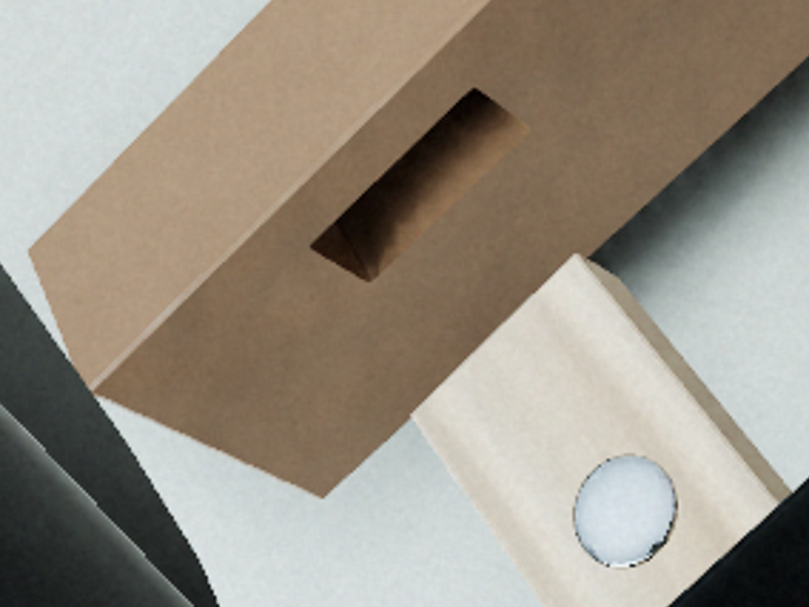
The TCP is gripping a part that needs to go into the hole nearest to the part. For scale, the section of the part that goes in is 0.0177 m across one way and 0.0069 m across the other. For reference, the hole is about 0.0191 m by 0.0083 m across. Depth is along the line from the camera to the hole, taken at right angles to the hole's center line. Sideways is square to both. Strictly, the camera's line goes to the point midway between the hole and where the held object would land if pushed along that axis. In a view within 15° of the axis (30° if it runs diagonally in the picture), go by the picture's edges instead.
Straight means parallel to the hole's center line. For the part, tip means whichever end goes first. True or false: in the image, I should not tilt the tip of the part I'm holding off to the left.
True
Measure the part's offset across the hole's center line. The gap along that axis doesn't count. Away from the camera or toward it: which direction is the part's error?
Toward the camera.
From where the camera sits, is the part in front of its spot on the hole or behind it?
in front
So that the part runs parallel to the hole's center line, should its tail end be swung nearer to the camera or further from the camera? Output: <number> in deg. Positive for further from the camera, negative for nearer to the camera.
-7
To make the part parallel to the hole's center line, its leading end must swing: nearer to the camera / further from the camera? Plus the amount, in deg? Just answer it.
Further, 7 deg
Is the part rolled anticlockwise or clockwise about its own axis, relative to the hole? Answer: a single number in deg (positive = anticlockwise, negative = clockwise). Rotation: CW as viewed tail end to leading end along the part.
-1
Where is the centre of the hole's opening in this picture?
(420, 188)
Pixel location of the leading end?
(513, 345)
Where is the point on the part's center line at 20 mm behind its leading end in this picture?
(662, 541)
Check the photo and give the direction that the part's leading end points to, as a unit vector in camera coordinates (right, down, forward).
[-0.47, -0.68, 0.56]
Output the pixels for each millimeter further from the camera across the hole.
8.3
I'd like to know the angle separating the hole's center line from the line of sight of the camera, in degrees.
47 deg
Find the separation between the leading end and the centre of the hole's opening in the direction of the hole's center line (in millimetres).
20.5 mm
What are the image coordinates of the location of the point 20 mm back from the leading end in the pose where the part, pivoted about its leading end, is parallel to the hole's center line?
(632, 542)
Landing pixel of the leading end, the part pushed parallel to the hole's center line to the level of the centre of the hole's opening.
(410, 174)
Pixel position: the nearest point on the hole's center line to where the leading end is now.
(523, 358)
